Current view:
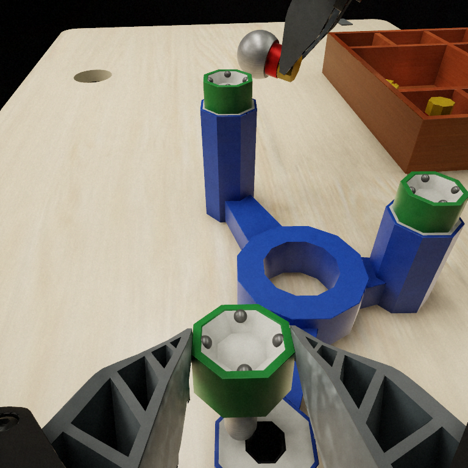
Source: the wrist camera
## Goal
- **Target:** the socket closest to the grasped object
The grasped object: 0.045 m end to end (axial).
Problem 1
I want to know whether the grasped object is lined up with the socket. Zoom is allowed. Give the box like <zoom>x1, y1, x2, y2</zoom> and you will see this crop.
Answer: <zoom>200, 318, 350, 468</zoom>
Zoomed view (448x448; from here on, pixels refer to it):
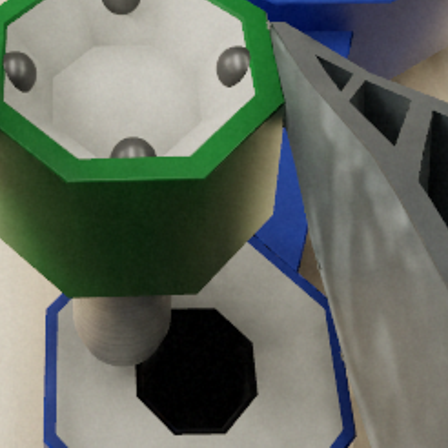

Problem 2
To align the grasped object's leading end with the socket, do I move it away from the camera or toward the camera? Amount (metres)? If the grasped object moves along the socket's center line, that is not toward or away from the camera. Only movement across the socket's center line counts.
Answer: Toward, 0.0024 m

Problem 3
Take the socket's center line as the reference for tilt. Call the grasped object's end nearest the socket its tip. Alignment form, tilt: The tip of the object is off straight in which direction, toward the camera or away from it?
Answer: The tip is off straight by 10° toward the camera.

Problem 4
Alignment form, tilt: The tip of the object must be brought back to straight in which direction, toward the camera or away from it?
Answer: The tip must be brought back 10° away from the camera.

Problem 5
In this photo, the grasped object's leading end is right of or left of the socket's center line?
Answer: Left

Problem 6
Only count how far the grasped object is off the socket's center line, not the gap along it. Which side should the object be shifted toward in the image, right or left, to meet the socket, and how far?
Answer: Right, 9.0 mm

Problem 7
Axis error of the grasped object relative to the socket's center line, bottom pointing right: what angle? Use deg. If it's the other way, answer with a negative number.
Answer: 1

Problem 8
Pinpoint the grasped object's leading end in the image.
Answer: (121, 329)

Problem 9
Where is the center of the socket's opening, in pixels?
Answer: (195, 369)

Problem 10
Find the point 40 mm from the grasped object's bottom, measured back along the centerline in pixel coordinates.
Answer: (126, 92)

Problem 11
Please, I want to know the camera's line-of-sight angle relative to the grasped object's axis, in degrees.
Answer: 33°

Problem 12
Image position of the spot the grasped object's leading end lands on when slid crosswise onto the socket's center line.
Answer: (196, 358)

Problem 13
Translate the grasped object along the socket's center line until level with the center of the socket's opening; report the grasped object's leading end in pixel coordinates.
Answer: (121, 340)
